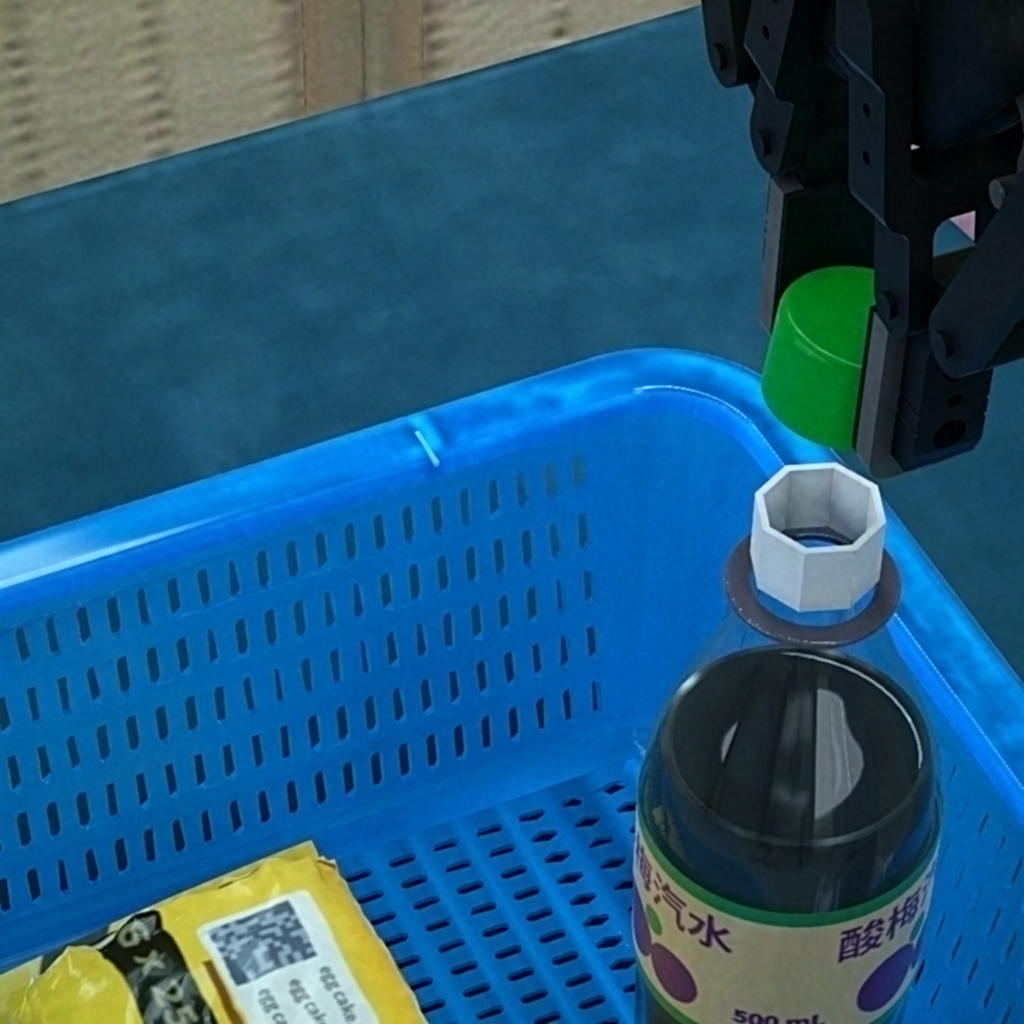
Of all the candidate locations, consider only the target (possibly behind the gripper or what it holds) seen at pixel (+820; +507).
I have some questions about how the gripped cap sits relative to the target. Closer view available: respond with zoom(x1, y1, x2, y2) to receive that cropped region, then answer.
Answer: zoom(560, 200, 990, 630)
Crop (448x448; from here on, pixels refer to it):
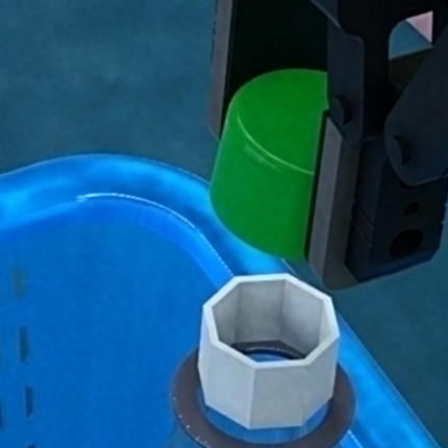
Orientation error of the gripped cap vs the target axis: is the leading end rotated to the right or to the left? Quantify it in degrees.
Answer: left, 7°
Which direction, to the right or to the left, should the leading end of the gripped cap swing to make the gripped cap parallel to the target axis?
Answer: right
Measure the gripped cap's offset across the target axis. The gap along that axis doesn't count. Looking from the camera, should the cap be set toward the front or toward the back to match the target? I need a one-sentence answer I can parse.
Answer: It should be set toward the back.
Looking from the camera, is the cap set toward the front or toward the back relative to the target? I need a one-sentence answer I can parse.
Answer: It is set toward the front.
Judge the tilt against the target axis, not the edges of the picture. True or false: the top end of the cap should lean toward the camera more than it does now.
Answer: True
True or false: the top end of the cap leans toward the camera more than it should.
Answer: False
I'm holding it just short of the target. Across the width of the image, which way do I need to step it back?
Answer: To the left.
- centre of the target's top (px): (271, 320)
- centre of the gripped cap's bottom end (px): (295, 204)
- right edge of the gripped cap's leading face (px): (382, 221)
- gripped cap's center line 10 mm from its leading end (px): (307, 160)
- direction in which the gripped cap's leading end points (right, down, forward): [-0.14, 0.74, 0.66]
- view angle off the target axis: 45°
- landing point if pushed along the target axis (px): (281, 341)
